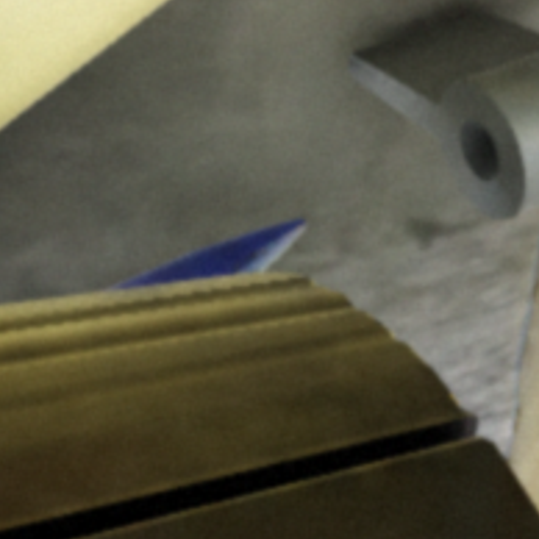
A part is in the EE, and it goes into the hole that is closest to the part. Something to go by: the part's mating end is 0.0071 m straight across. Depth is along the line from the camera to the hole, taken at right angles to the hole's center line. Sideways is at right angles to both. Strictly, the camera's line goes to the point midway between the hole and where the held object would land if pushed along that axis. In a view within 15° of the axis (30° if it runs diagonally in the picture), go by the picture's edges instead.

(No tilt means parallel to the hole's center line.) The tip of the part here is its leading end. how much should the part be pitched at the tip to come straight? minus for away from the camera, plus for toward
+27°

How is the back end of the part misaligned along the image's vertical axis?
Tilted down
